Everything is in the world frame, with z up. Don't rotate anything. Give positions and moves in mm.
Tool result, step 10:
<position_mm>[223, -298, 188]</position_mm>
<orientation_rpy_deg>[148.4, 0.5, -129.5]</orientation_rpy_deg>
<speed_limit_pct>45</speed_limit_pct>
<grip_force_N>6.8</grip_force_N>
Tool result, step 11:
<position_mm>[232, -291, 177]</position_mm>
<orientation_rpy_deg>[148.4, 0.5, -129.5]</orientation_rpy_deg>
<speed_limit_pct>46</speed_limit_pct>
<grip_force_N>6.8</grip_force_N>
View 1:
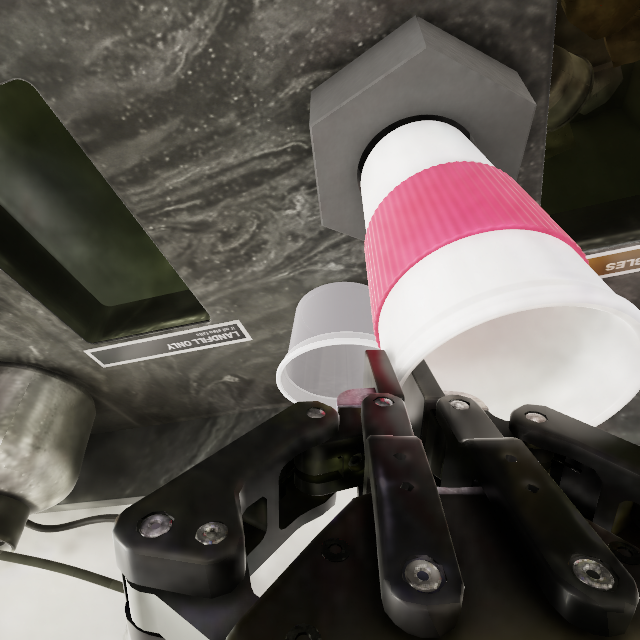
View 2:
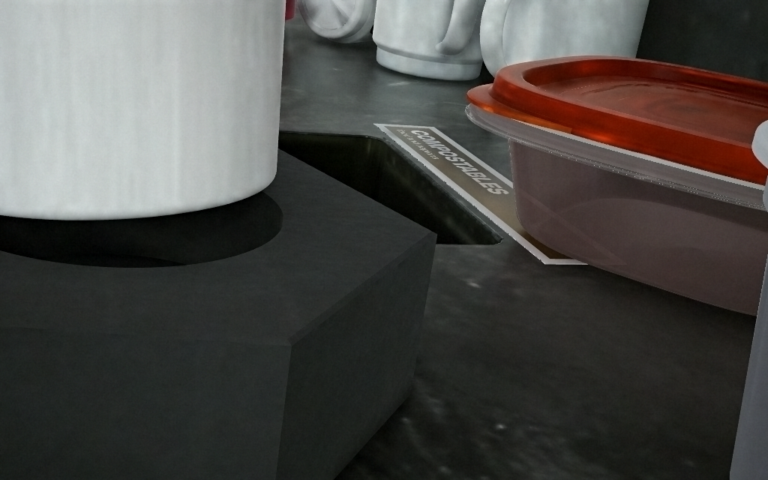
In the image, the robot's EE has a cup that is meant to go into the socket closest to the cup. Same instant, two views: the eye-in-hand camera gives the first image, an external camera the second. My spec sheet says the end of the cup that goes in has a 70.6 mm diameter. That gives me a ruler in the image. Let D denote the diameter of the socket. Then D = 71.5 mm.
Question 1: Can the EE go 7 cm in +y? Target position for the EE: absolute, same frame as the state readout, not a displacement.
[232, -221, 177]
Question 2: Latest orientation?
[148.4, 0.5, -129.5]
